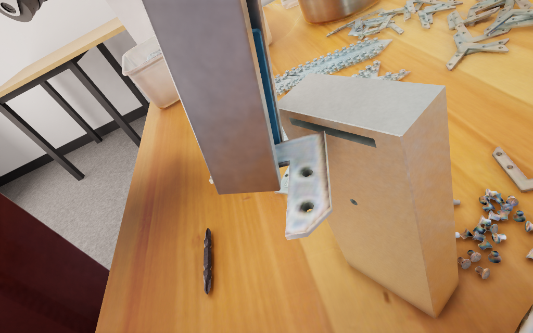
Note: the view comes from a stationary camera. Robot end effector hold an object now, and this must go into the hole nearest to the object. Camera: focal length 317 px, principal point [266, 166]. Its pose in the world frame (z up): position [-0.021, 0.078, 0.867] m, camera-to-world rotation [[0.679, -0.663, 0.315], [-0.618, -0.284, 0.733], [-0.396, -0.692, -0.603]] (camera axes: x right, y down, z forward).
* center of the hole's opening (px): [327, 130]
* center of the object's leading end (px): [325, 132]
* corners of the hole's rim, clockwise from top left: [288, 117], [374, 138], [376, 147], [291, 124]
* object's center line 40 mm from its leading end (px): [244, 202]
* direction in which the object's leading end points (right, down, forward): [0.72, -0.61, 0.32]
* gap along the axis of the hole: 1.1 mm
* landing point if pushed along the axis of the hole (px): [326, 130]
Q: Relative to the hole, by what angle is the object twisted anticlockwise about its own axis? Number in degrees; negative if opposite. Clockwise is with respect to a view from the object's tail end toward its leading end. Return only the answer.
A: 1
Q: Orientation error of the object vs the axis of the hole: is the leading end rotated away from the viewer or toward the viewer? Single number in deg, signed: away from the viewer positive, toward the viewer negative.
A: 1
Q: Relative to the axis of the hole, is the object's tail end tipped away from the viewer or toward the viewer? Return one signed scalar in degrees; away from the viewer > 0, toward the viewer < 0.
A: -1
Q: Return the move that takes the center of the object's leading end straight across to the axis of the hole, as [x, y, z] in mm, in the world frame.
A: [0.0, -0.2, -0.1]
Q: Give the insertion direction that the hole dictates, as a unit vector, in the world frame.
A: [1.00, 0.00, 0.00]
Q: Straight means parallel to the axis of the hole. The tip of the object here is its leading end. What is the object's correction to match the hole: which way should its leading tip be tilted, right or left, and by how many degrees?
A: Left, 4 degrees
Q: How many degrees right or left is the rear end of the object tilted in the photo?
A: 4° left.
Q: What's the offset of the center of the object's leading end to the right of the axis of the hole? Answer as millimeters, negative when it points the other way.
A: -0.2
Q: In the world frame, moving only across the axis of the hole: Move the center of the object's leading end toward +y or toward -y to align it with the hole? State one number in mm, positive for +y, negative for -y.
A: -0.2
